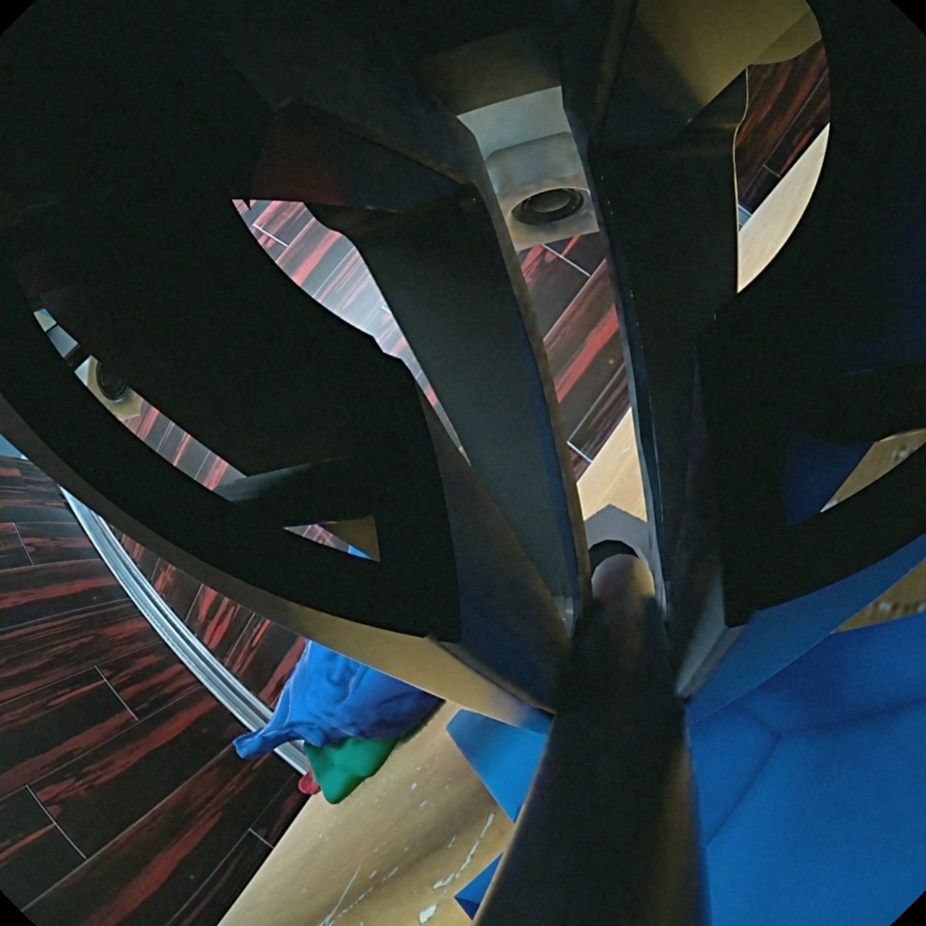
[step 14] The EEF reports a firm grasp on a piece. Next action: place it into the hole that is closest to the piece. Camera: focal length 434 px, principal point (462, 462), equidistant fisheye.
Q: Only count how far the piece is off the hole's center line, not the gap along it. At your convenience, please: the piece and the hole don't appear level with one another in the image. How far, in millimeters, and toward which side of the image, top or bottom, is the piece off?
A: Toward the bottom, 1 mm
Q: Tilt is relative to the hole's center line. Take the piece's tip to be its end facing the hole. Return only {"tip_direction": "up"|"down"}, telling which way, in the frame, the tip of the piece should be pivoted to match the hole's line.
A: {"tip_direction": "down"}
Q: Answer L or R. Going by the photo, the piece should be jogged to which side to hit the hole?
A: L
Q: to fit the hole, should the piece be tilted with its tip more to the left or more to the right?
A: left
